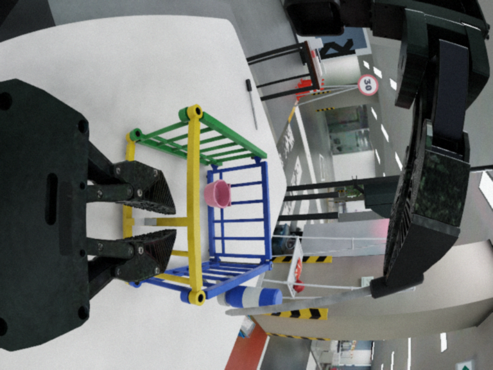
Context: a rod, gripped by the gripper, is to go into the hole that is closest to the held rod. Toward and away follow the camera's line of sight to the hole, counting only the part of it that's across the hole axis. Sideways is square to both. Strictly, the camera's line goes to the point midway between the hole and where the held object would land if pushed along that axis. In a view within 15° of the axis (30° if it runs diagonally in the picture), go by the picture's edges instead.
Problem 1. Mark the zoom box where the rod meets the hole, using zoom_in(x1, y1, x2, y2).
zoom_in(190, 260, 290, 360)
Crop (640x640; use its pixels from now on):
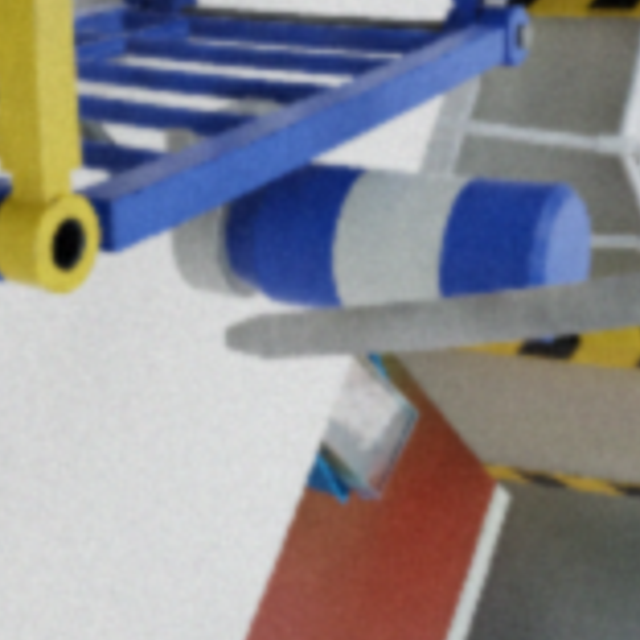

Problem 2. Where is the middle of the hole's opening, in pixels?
(69, 244)

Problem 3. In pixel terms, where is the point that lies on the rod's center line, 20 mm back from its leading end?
(369, 329)

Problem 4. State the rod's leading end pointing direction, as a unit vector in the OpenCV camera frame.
[-0.85, 0.33, 0.40]

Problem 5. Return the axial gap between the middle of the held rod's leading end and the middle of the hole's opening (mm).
25

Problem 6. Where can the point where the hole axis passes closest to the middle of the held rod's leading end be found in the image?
(226, 274)

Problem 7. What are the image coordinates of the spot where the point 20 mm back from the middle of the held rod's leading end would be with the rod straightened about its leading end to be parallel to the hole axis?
(376, 362)

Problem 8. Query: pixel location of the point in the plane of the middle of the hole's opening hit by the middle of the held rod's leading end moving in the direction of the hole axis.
(76, 304)
